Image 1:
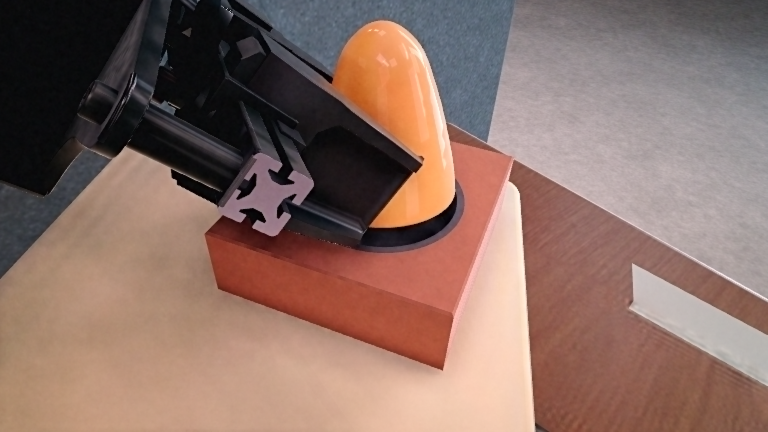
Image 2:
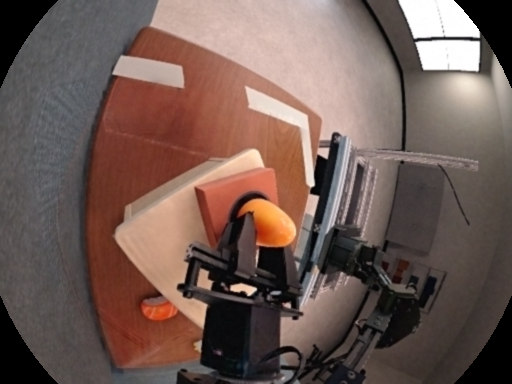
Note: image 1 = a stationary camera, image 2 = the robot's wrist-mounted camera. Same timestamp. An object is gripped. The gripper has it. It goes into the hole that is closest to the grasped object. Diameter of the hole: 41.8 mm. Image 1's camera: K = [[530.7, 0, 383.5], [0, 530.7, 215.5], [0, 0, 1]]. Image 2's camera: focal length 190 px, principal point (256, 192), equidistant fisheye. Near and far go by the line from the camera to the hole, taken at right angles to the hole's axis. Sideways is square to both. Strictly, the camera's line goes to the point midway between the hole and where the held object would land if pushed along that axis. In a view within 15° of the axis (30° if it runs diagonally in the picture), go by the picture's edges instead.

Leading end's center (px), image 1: (385, 194)
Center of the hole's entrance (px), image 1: (381, 194)
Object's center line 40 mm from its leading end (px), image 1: (382, 44)
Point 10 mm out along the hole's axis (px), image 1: (383, 164)
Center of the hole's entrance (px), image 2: (252, 218)
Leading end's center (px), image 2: (256, 220)
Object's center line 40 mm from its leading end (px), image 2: (285, 233)
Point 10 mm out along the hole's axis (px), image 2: (259, 221)
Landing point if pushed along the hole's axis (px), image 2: (254, 219)
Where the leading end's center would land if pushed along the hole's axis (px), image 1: (385, 200)
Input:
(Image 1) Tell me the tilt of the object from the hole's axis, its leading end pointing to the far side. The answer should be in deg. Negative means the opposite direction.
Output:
-8
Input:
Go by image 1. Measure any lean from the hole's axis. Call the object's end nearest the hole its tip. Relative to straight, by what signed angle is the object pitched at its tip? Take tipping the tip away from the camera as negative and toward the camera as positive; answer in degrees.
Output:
+8°
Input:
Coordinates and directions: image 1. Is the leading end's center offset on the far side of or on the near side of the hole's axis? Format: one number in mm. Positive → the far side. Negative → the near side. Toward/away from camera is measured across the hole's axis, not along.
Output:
-3
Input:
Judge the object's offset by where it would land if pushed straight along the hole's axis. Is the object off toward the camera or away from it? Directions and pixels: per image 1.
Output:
toward
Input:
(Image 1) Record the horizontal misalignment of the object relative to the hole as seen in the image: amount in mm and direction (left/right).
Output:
1 mm right
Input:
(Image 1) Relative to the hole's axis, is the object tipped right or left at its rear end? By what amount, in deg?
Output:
Left, 4°
